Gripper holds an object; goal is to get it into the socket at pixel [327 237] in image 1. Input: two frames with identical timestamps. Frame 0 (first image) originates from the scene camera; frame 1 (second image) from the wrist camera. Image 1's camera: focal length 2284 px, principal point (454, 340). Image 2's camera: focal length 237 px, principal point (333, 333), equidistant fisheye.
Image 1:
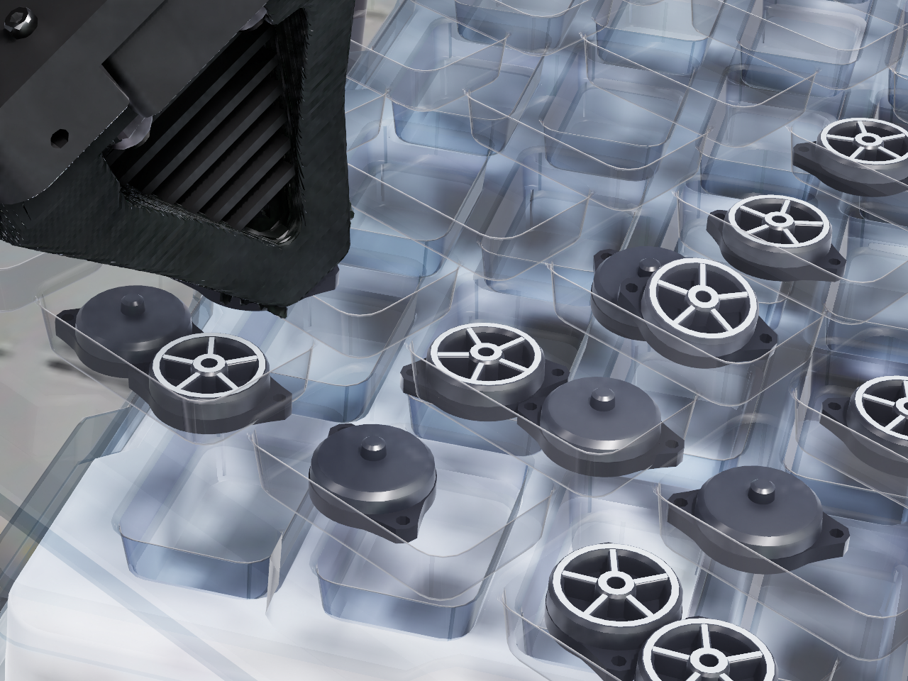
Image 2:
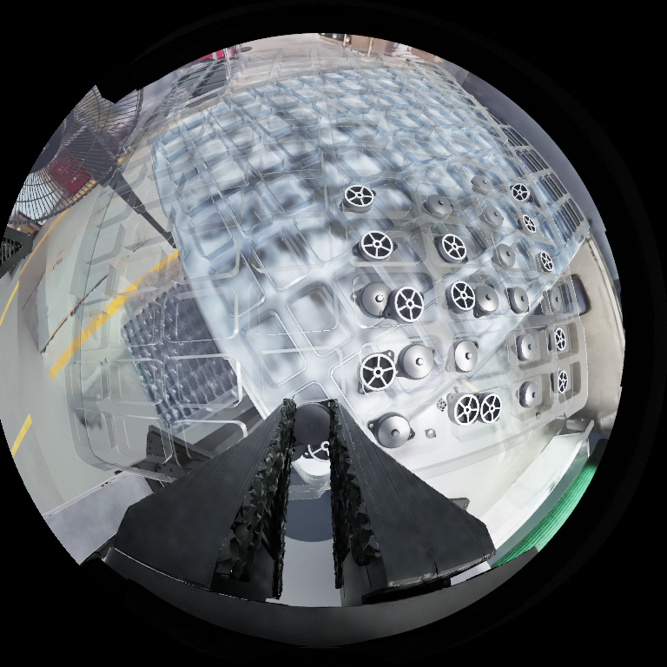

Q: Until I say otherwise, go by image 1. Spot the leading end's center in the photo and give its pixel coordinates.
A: (253, 278)
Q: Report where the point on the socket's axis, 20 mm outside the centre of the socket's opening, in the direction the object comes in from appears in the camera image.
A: (328, 132)
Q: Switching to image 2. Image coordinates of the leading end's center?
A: (312, 422)
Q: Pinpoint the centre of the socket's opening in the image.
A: (298, 377)
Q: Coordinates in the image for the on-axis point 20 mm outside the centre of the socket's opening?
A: (294, 379)
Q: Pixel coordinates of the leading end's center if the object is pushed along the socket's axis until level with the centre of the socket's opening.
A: (312, 420)
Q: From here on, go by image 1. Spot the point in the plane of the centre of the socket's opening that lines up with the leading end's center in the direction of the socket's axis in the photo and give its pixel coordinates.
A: (254, 295)
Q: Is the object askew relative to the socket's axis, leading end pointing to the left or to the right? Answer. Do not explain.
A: left
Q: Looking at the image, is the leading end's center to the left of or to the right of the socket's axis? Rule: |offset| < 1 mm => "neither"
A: left
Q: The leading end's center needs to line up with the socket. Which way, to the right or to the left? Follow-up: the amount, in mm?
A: right, 11.9 mm
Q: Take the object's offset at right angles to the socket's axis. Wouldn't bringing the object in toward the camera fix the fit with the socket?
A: No
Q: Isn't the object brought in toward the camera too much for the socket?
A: Yes
